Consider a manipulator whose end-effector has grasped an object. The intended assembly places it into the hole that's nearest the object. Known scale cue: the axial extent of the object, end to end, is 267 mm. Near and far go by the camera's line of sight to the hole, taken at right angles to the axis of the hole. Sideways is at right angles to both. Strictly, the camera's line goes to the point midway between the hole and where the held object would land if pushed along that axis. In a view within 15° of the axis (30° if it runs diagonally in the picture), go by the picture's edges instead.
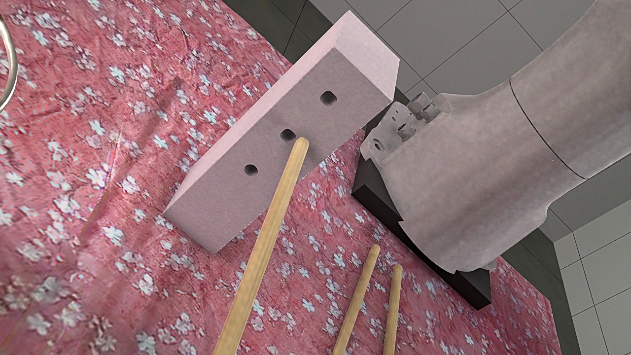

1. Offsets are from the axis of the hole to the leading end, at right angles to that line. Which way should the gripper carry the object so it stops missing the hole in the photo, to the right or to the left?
It should carry it to the left.
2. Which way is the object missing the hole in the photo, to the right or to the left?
It's missing it to the right.
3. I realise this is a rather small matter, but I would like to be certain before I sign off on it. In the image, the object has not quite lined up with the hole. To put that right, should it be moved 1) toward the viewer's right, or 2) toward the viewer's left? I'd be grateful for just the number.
2
